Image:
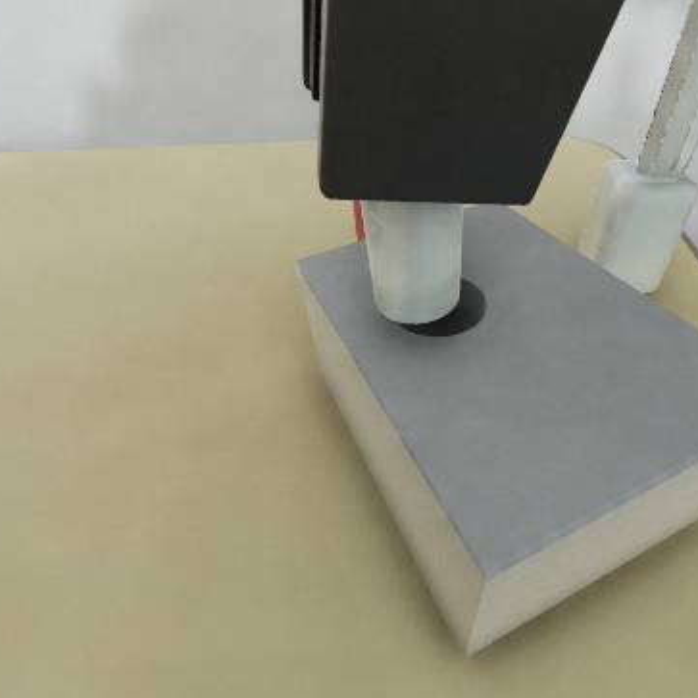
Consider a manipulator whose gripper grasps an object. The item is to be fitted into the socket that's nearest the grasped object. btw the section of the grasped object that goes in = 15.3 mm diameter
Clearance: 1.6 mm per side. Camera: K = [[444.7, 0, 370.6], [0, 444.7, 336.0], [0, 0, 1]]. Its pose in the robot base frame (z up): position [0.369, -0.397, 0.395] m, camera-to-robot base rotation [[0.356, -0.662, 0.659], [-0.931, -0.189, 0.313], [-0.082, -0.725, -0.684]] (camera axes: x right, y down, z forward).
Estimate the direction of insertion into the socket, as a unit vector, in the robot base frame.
[0.00, 0.00, -1.00]
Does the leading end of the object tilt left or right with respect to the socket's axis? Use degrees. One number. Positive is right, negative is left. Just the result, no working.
+2
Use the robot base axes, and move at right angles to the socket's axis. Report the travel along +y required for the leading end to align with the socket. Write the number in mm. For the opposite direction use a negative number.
-2.7
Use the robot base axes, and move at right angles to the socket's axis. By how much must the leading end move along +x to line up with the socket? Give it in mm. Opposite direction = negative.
+3.4
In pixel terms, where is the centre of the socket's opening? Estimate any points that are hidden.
(436, 302)
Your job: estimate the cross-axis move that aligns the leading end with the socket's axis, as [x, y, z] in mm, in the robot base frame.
[3.4, -2.7, 0.0]
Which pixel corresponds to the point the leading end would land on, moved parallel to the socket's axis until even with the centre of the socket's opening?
(417, 311)
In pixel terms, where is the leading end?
(417, 300)
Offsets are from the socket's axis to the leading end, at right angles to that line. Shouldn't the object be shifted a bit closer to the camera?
No
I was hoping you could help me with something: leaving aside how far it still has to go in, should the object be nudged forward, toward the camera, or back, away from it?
back
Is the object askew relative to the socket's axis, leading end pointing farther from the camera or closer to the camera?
farther
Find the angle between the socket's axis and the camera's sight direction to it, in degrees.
51°
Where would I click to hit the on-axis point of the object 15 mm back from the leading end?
(412, 229)
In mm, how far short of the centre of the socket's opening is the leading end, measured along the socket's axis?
2.6 mm
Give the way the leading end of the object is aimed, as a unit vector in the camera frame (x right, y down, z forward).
[0.12, 0.69, 0.71]
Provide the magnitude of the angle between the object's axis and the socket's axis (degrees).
4°
